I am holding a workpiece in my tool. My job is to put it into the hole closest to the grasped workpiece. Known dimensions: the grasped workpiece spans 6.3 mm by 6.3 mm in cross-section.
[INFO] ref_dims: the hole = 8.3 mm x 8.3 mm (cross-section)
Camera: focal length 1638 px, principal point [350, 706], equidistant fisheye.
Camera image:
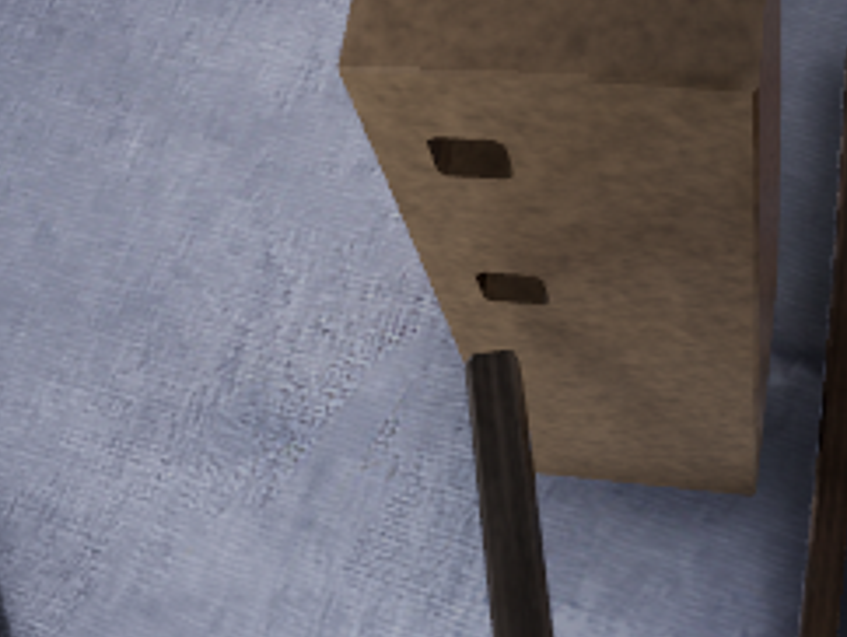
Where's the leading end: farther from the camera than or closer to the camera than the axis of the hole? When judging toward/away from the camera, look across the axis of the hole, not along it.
closer
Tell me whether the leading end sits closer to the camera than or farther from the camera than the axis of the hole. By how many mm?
closer, 8 mm
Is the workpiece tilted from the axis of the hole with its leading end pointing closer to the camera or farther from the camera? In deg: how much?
farther, 17°
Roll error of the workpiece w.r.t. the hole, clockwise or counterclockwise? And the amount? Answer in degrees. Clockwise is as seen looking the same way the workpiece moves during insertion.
Can't tell exactly from this view: probably between 14° clockwise and 16° counterclockwise. I'd look again from closer, or from another side.
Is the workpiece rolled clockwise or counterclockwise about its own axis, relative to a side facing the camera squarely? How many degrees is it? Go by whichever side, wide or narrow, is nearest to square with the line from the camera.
Can't tell exactly from this view: somewhere between 4° clockwise and 26° counterclockwise. A closer look or another angle would help.
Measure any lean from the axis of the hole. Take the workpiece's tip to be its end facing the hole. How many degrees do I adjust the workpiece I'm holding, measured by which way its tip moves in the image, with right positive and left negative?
12°
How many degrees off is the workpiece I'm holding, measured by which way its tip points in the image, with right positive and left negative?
-12°
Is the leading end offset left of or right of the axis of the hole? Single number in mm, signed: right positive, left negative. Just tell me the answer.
-1
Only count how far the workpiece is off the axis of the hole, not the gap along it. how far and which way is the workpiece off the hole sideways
1 mm left
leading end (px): [492, 360]
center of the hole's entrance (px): [512, 288]
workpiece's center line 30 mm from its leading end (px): [518, 584]
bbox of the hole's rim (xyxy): [473, 271, 550, 305]
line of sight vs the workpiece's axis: 52°
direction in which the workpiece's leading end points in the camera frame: [-0.04, -0.89, 0.45]
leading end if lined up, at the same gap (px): [497, 387]
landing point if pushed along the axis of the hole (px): [508, 259]
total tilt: 21°
